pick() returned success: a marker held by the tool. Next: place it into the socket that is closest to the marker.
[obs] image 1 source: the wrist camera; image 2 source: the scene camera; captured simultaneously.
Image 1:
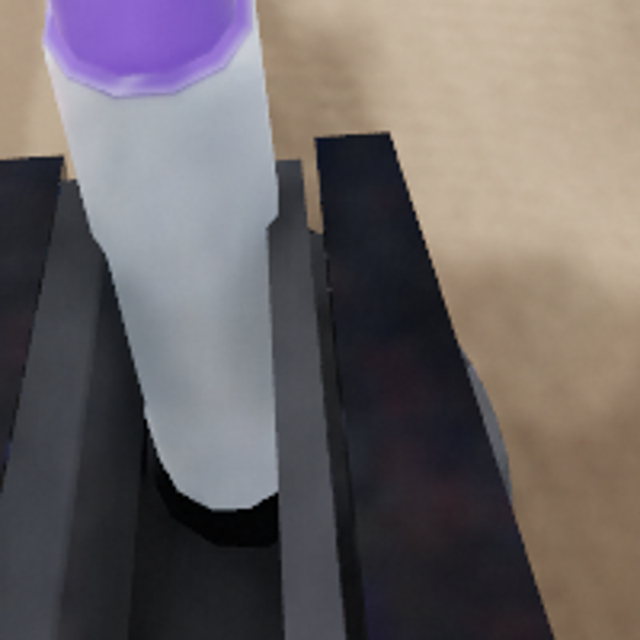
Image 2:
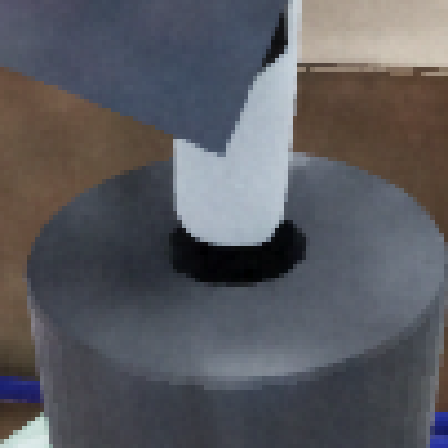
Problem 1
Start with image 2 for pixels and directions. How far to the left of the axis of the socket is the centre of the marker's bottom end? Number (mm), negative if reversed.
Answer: 0.5
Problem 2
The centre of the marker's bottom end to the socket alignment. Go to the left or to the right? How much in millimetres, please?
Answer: right, 0.5 mm
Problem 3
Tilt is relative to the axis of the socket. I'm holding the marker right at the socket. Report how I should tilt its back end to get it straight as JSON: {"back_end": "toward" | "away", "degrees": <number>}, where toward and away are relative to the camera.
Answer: {"back_end": "toward", "degrees": 10}
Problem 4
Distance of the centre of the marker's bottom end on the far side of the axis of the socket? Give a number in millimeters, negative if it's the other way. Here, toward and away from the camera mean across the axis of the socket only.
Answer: 0.6
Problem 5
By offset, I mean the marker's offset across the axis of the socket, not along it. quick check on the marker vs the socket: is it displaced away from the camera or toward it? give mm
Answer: away from the camera, 0.6 mm
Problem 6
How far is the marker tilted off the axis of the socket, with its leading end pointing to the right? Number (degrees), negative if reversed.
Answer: -6
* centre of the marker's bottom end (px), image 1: [232, 453]
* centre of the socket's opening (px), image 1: [238, 451]
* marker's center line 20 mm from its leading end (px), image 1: [196, 269]
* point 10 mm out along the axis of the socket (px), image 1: [256, 380]
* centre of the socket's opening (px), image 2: [235, 245]
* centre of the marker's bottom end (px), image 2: [228, 229]
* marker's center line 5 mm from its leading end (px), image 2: [232, 169]
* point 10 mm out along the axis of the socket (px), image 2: [229, 130]
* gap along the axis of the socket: 1.1 mm
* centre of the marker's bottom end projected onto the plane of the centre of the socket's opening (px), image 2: [229, 241]
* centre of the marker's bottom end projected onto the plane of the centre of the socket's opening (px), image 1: [230, 460]
